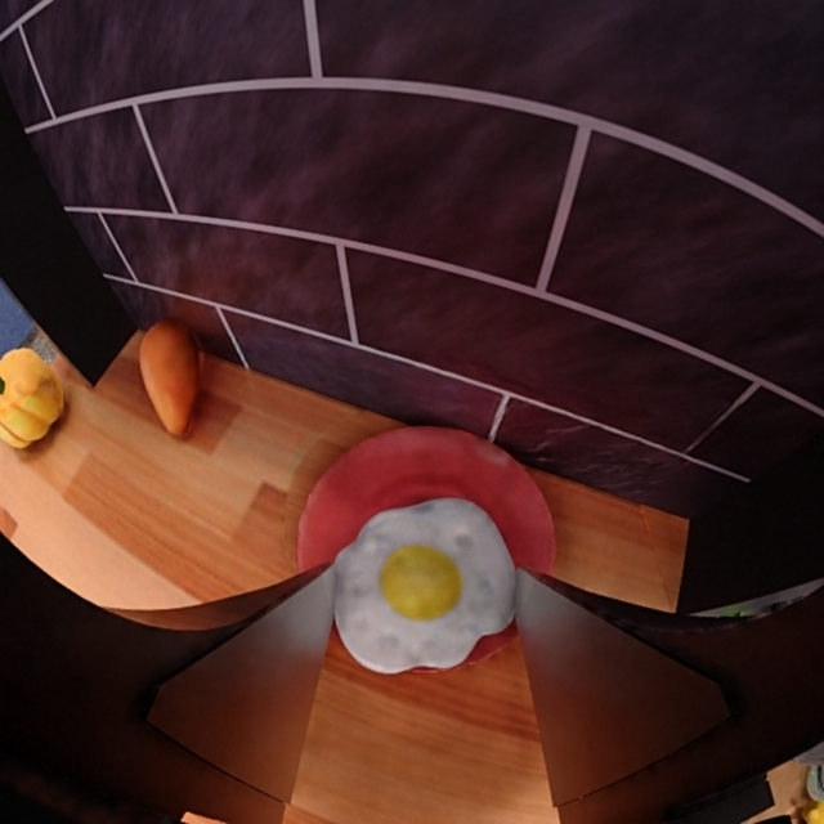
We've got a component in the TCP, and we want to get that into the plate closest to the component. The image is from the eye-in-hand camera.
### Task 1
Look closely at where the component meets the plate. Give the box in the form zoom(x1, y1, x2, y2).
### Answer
zoom(230, 334, 720, 824)
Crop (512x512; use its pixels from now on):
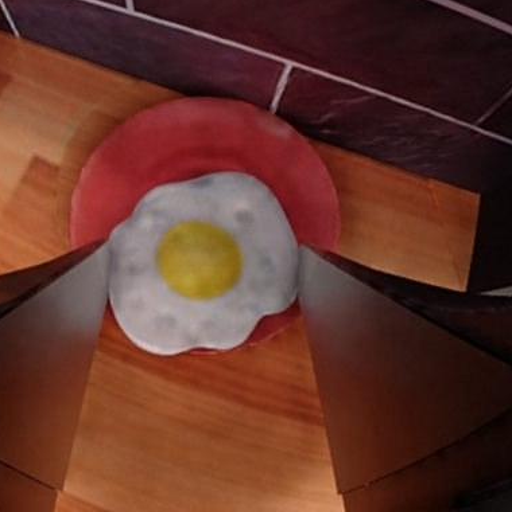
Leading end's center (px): (201, 262)
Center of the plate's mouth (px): (209, 218)
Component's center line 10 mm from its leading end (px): (201, 258)
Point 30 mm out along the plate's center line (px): (213, 195)
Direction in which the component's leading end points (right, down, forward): [0.00, 0.49, 0.87]
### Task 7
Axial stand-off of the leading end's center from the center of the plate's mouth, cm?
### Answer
Unclear from nearly end-on: about 0.7 to 2.3 cm. A look from the side would help.
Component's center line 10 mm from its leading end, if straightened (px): (201, 258)
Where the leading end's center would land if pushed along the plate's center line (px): (199, 269)
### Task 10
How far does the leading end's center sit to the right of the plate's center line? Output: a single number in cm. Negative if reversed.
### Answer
-0.3
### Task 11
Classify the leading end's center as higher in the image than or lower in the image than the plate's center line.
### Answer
Lower
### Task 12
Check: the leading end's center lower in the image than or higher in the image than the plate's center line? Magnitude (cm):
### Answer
1.8 cm lower
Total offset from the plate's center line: 1.8 cm
